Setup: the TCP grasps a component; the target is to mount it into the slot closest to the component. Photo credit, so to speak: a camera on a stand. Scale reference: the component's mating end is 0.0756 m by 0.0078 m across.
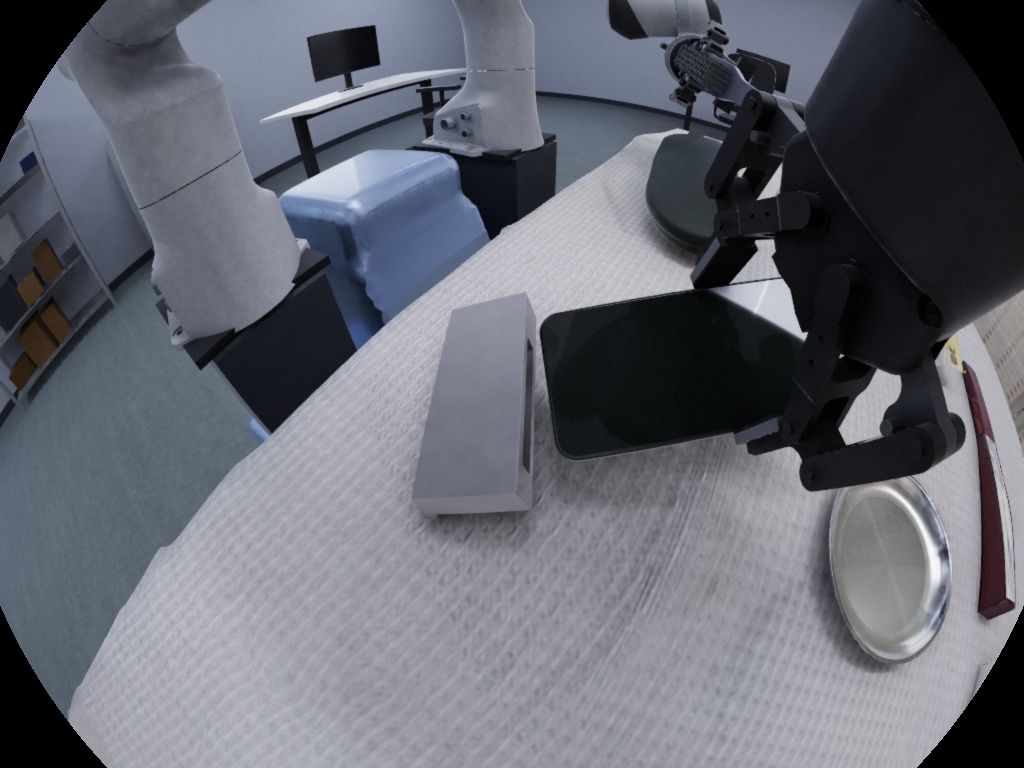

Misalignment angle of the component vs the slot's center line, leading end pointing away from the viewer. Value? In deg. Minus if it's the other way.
-6

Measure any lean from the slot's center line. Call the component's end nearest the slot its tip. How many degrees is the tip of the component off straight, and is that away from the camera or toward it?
6°, toward the camera

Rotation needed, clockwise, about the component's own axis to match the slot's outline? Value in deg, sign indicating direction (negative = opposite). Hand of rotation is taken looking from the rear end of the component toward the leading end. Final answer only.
+22

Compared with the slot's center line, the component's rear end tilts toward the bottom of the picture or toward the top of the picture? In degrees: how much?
0°

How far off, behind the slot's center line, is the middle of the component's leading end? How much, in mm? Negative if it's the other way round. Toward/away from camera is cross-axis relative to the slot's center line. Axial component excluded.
-2.9
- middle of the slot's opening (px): (528, 398)
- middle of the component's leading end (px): (547, 387)
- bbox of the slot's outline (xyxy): [522, 336, 533, 474]
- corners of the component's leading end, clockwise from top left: (537, 324), (539, 330), (557, 453), (555, 452)
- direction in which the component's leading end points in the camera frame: [-0.97, 0.17, 0.18]
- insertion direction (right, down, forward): [-0.94, 0.16, 0.29]
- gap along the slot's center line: 11.1 mm
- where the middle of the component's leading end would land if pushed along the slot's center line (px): (525, 390)
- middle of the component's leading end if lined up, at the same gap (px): (550, 395)
